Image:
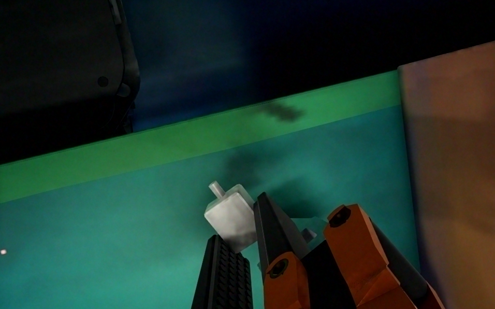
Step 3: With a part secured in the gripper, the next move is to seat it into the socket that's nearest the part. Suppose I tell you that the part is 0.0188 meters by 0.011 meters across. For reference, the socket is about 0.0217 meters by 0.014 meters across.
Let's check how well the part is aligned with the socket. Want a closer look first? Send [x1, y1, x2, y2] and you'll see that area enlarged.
[130, 109, 330, 309]
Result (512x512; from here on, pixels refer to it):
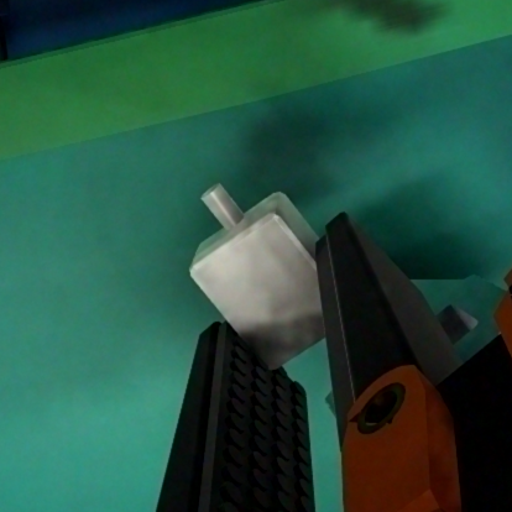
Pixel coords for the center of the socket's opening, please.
(418, 351)
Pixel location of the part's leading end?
(315, 331)
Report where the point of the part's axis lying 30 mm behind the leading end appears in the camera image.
(208, 196)
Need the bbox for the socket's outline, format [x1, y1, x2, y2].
[360, 302, 480, 405]
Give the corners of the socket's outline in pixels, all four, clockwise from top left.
(360, 379), (451, 302), (480, 322), (382, 405)
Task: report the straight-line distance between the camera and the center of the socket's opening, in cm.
17.4 cm
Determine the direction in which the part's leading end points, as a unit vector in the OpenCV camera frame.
[0.60, 0.78, 0.17]
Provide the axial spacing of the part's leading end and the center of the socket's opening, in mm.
15 mm
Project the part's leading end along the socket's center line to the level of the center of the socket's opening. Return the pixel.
(366, 396)
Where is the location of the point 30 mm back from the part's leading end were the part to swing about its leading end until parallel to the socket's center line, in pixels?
(209, 195)
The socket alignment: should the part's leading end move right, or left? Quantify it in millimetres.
Right, 12 mm
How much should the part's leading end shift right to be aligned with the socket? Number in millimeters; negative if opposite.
+12
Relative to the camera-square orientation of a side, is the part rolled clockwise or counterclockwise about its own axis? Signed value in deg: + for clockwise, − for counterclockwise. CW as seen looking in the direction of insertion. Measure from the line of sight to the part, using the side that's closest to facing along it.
+19
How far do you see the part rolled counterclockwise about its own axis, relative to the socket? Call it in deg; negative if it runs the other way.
-19
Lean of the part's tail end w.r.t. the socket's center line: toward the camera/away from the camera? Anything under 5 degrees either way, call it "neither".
neither
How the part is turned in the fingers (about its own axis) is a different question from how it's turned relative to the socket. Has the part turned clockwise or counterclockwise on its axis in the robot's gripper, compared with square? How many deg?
Clockwise, 5 degrees
